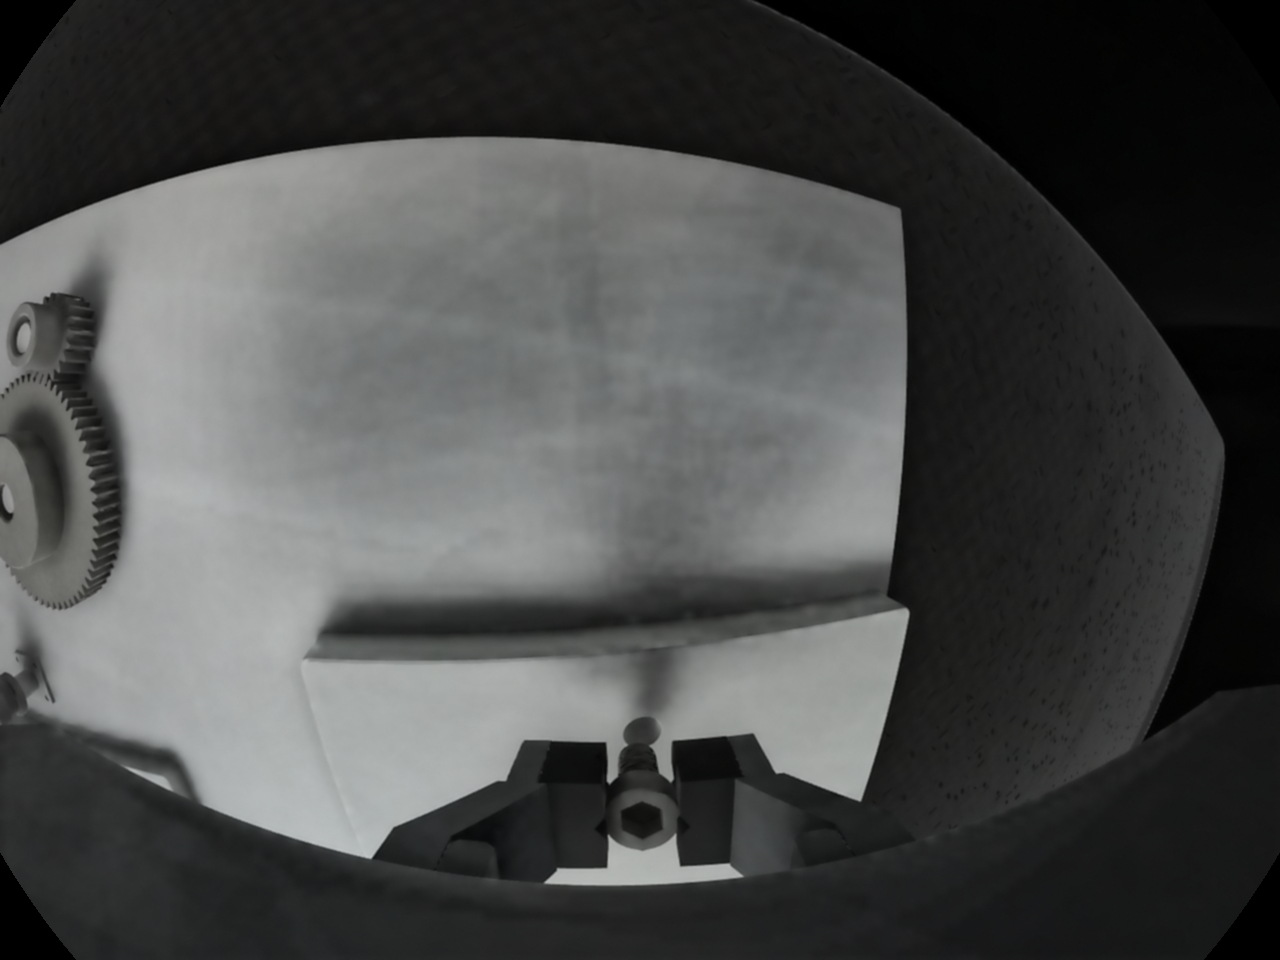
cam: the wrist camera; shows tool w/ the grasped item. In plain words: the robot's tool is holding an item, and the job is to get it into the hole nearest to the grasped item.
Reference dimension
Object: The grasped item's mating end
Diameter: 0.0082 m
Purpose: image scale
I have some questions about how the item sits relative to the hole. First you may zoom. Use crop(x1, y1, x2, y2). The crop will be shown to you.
crop(500, 690, 750, 940)
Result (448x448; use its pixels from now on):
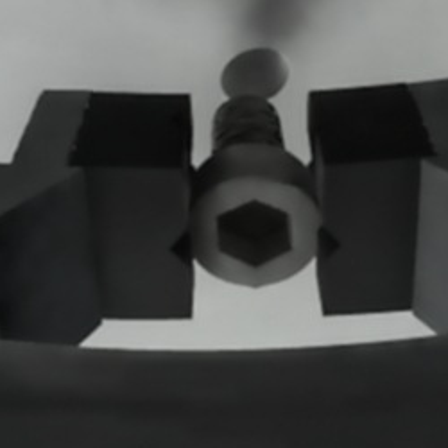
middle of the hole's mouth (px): (256, 76)
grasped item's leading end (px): (246, 123)
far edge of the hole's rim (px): (265, 100)
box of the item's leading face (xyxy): [211, 92, 280, 153]
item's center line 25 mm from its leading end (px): (253, 217)
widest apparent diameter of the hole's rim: 70 px
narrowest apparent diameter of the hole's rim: 52 px
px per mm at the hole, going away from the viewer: 5.8
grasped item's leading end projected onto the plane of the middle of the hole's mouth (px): (229, 81)
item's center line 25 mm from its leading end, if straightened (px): (307, 270)

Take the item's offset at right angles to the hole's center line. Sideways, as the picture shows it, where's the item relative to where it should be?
Too far left

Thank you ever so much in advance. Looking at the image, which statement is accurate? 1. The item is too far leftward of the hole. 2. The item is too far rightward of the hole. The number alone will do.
1

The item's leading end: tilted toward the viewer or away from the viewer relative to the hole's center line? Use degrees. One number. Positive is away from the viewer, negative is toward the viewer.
20.8

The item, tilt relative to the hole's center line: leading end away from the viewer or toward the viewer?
away

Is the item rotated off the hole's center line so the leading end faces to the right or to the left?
right

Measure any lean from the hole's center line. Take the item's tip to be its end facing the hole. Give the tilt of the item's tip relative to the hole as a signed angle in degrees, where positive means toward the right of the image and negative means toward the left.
+5.8°
